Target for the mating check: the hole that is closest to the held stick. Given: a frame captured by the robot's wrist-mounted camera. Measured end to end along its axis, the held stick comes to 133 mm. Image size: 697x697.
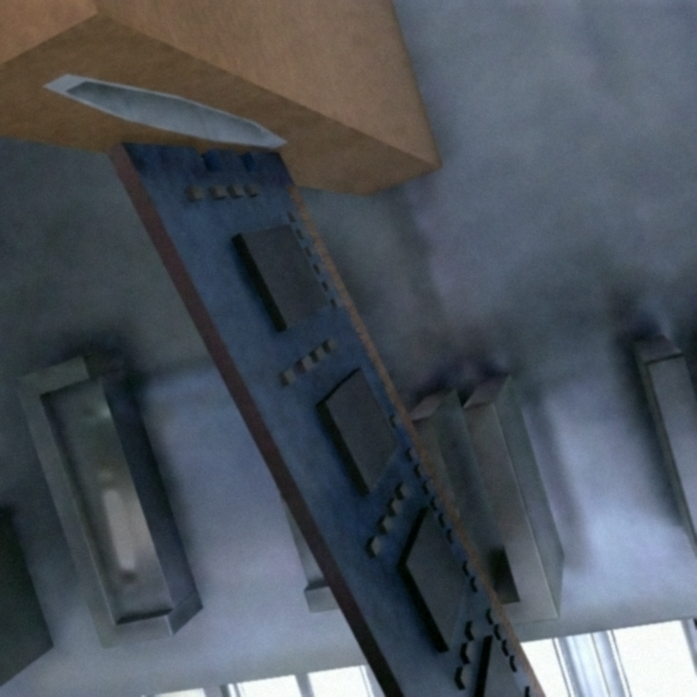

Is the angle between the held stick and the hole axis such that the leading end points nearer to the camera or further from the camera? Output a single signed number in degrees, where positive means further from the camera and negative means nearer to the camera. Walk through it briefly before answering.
If it were straight, the held stick would be seen about 76° from end-on
It's seen about 77° from end-on
Its rear end leans 77 - 76 = 1° further from the camera, so its leading end points nearer to the camera
Answer: -1
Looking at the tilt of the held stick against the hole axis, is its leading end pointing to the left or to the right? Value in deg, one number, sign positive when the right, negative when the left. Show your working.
Leading end at (211, 152)
50 mm back along its center line: (460, 650)
If it were straight, that would be at (385, 690)
The difference has a component of 84.4 px to the right
At about 11.03 px/mm, that's 84.4 / 11.03 = 7.7 mm
Its rear end leans asin(7.7 / 50) = 9° that way, so its leading end points to the left
Answer: -9
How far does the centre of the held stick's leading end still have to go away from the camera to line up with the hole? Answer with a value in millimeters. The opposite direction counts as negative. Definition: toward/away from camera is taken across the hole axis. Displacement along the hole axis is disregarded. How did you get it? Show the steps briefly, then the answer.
Leading end at (211, 152), hole at (198, 121)
Gap along the axis ≈ 1.7 mm
Pushed straight in, it lands at (205, 133)
Its miss has a component of 13.2 px further from the camera
Scale that way ≈ 3.46 px/mm
Offset = 13.2 / 3.46 = 3.8 mm
Answer: -3.8
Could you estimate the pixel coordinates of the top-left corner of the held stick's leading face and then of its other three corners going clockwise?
(105, 151), (120, 141), (279, 152), (268, 158)
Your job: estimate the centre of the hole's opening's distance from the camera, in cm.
6.4 cm
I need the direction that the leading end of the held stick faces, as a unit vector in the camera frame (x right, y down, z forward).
[-0.44, -0.89, -0.08]
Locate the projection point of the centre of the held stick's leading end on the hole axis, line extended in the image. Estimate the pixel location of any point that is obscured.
(204, 141)
